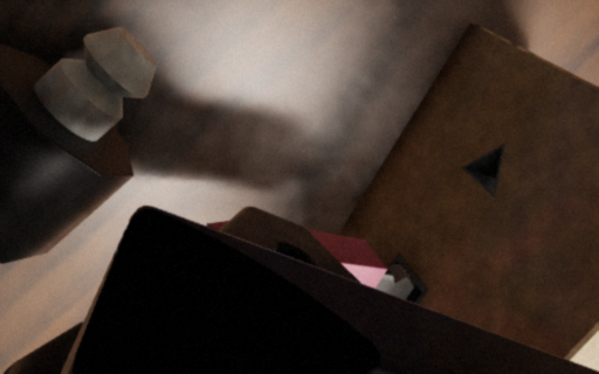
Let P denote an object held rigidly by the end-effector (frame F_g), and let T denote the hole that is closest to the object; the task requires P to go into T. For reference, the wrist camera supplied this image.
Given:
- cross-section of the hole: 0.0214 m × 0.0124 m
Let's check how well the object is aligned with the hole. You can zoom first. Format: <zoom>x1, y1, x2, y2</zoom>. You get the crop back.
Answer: <zoom>310, 154, 530, 374</zoom>
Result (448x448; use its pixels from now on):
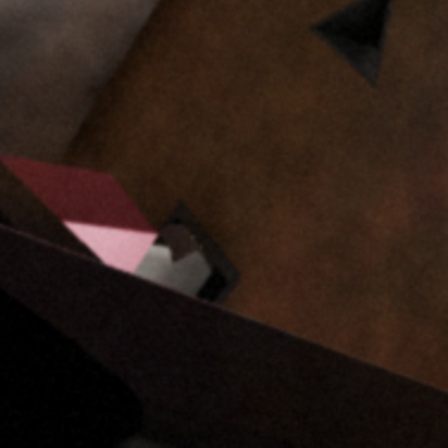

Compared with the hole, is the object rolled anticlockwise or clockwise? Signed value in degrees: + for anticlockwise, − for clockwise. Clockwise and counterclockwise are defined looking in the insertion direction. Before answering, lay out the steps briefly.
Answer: Across its leading end, its midline runs from (168, 308) to (209, 248)
Matched to the hole, that would run from (167, 308) to (209, 249)
So it's rolled about 2° anticlockwise
So: 2

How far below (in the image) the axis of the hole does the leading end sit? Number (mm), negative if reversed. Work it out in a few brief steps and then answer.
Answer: Leading end at (188, 279), hole at (158, 308)
Gap along the axis ≈ 2.2 mm
Pushed straight in, it lands at (200, 280)
Its miss has a component of 32.5 px toward the top of the picture
Scale that way ≈ 7.93 px/mm
Offset = 32.5 / 7.93 = 4.1 mm
So: -4.1

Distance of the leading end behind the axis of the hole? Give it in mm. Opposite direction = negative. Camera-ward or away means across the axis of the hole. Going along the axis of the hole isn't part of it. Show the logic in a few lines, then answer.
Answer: Leading end at (188, 279), hole at (158, 308)
Gap along the axis ≈ 2.2 mm
Pushed straight in, it lands at (200, 280)
Its miss has a component of 40.1 px toward the viewer
Scale that way ≈ 5.69 px/mm
Offset = 40.1 / 5.69 = 7.0 mm
So: -7.0

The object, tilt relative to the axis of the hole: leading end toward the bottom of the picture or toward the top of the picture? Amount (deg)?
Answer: 1 degree up
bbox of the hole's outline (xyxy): [96, 215, 228, 402]
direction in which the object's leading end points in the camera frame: [0.81, 0.19, 0.56]
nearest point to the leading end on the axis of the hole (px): (146, 307)
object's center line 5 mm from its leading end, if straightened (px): (159, 275)
